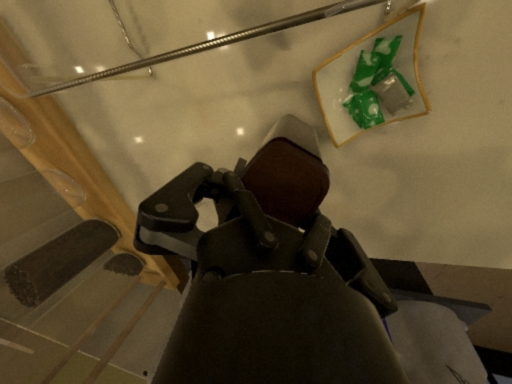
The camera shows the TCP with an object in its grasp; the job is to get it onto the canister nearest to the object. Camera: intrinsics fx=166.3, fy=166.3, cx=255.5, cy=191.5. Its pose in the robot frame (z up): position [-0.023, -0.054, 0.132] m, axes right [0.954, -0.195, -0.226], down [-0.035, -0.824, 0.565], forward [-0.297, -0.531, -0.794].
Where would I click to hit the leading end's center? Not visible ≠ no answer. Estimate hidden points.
(272, 197)
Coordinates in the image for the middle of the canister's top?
(274, 186)
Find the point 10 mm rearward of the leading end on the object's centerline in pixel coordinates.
(271, 204)
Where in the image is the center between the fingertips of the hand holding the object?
(272, 181)
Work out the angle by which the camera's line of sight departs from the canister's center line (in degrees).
34
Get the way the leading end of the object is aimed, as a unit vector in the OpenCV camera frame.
[0.12, -0.59, 0.80]
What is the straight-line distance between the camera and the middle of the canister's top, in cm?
16.6 cm
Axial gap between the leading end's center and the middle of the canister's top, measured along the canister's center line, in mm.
18.2 mm
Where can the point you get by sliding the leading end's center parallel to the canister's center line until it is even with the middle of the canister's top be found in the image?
(275, 186)
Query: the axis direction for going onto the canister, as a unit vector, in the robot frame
[0.00, 0.00, -1.00]
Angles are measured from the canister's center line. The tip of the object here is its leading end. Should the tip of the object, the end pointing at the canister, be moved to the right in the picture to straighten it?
Yes
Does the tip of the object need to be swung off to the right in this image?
Yes.
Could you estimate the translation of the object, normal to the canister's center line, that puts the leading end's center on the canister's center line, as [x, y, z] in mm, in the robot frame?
[-0.1, 0.6, 0.0]
